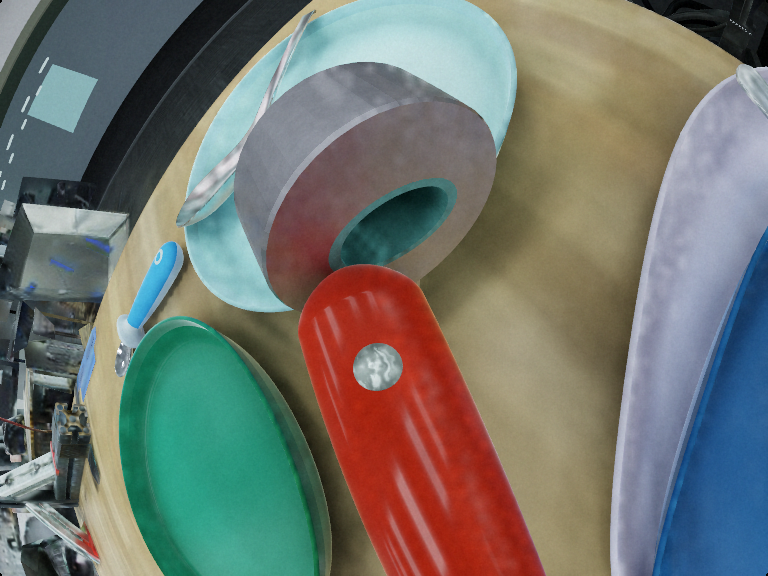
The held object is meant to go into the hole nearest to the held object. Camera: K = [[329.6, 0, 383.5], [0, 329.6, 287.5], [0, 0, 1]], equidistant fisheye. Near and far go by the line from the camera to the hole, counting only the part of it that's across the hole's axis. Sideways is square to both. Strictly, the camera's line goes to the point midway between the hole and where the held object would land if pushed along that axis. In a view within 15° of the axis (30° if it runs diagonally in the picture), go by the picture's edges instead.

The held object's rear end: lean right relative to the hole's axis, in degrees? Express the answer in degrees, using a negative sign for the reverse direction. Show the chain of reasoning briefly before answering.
Leading end at [343, 270]
30 mm back along its center line: [425, 477]
If it were straight, that would be at [470, 453]
The difference has a component of 47.9 px left
At about 8.52 px/mm, that's 47.9 / 8.52 = 5.6 mm
Its rear end leans asin(5.6 / 30) = 11° that way, so its leading end points right
Final answer: -11
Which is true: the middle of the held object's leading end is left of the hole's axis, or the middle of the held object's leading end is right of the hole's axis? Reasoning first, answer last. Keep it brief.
Leading end at [343, 270], hole at [397, 227]
Gap along the axis ≈ 0.4 mm
Pushed straight in, it lands at [342, 268]
Its miss has a component of 68.4 px left
Scale that way ≈ 6.9 px/mm
Offset = 68.4 / 6.9 = 9.9 mm
Final answer: left
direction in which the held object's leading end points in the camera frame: [-0.35, -0.81, 0.47]
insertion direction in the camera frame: [-0.53, -0.72, 0.44]
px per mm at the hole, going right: 6.8
